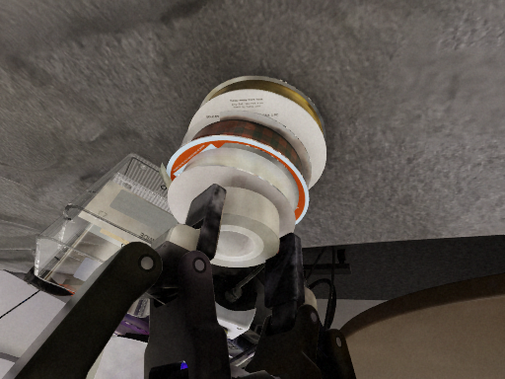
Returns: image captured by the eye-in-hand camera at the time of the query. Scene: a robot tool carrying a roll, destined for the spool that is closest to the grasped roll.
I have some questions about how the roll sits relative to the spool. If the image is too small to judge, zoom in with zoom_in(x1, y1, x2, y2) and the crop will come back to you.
zoom_in(130, 40, 370, 280)
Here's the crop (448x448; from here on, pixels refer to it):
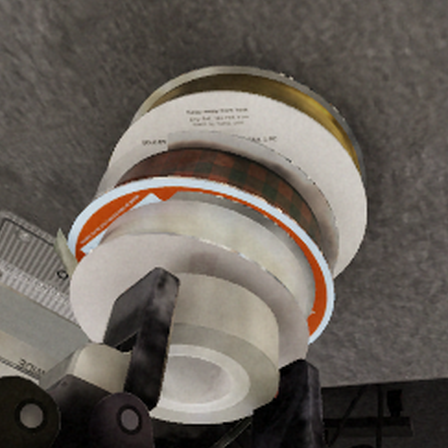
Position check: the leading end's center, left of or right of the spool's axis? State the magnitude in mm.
Right, 2.7 mm
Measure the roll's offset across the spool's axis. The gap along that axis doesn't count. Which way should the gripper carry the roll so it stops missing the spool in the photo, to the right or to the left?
It should carry it to the left.
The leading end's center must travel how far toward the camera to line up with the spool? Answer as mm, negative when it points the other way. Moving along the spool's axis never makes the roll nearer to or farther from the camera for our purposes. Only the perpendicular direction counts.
-9.0
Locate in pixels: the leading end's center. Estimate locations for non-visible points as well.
[194, 331]
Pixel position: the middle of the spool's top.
[186, 327]
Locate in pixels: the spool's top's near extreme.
[212, 244]
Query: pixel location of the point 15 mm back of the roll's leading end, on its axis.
[189, 371]
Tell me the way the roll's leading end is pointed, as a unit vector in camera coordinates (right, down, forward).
[0.06, -0.73, 0.68]
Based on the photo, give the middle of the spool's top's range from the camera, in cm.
17.4 cm
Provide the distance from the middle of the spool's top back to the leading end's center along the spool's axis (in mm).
6.9 mm
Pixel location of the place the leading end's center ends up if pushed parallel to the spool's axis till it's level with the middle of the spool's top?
[199, 314]
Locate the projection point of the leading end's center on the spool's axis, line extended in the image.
[181, 343]
